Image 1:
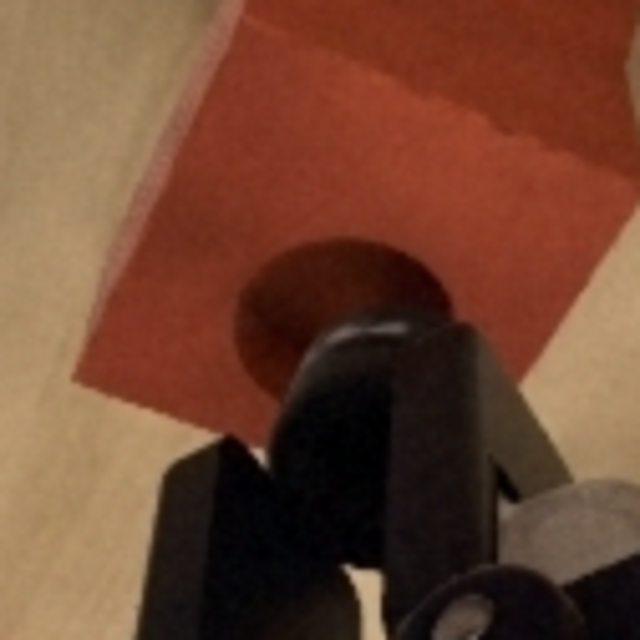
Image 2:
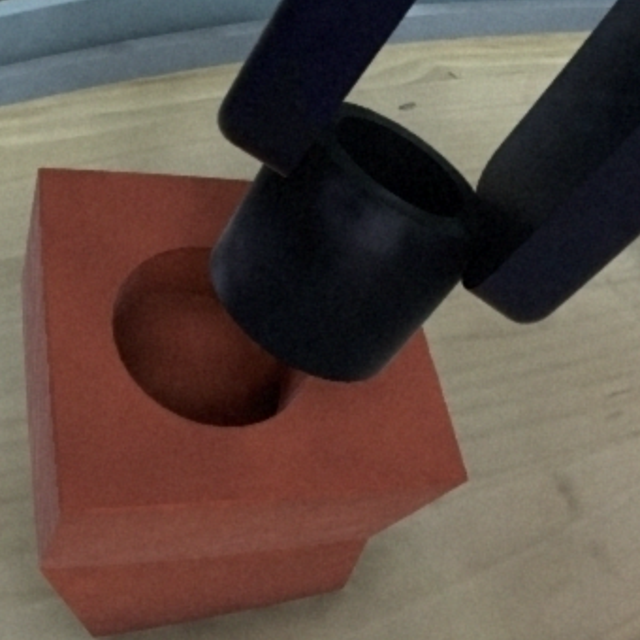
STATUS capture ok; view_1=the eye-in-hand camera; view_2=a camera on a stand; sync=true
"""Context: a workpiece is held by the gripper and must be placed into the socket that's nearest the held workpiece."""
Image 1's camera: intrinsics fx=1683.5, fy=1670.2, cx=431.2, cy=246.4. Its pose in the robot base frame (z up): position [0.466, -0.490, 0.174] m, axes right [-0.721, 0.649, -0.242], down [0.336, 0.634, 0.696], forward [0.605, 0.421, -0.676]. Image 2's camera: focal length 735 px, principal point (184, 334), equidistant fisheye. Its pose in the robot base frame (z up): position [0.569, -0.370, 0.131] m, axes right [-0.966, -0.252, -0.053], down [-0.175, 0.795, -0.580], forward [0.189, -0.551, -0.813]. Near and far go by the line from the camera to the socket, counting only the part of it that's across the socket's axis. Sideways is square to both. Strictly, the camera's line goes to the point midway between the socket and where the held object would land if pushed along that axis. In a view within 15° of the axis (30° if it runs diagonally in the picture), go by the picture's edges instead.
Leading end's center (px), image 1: (398, 401)
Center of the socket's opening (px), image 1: (345, 332)
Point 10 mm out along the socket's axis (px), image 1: (341, 391)
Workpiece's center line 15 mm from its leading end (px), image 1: (379, 470)
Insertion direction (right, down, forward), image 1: [0.00, -0.55, 0.83]
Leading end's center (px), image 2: (305, 299)
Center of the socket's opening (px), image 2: (215, 330)
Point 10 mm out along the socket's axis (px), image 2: (244, 281)
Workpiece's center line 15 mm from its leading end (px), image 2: (389, 182)
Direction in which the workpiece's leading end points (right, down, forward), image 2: [-0.40, 0.65, 0.65]
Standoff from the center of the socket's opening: 0.0138 m
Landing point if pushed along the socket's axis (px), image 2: (257, 365)
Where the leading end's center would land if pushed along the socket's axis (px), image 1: (400, 318)
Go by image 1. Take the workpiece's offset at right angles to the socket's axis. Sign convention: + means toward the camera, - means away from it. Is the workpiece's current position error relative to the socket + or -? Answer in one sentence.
The error is +.
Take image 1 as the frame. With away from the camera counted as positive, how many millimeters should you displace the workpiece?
2.1 mm
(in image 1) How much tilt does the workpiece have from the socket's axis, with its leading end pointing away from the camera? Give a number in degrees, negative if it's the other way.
14
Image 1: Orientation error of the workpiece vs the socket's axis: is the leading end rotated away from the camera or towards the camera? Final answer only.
Away
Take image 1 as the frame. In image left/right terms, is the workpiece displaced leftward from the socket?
No
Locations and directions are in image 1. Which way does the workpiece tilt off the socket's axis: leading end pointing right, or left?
Right
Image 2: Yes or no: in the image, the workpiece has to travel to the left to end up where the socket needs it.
Yes
